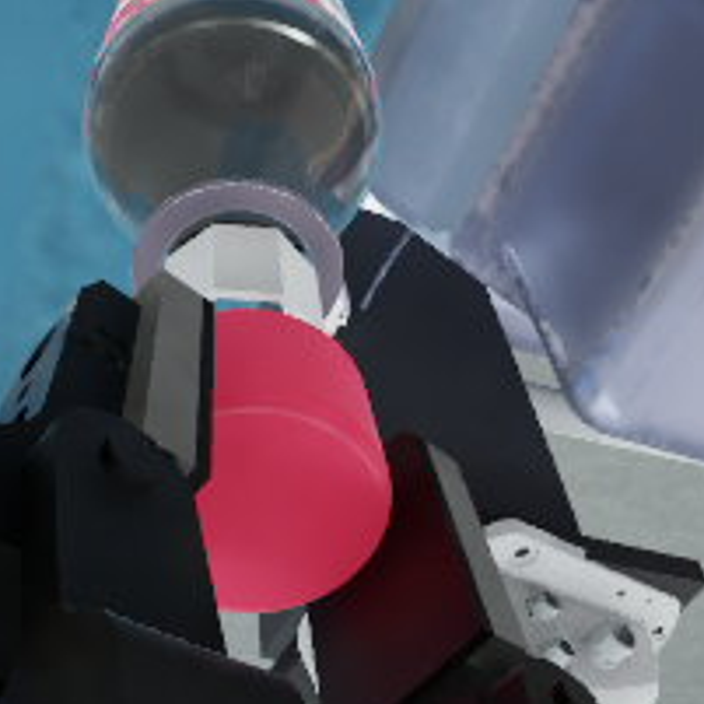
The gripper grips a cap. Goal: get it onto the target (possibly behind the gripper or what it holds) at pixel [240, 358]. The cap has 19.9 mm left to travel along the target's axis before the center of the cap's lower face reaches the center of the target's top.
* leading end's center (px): (246, 418)
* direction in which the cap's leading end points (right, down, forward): [-0.06, -0.32, 0.95]
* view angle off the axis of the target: 38°
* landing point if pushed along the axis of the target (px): (242, 324)
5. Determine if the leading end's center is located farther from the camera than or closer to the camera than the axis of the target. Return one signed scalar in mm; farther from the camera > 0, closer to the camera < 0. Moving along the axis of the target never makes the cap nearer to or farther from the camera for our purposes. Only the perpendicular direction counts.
-6
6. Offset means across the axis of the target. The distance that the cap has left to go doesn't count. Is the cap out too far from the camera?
No
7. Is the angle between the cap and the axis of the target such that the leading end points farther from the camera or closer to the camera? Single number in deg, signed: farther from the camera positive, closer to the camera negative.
10
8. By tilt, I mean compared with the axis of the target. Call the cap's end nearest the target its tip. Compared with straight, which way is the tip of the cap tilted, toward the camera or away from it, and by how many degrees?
Away from the camera, 10°
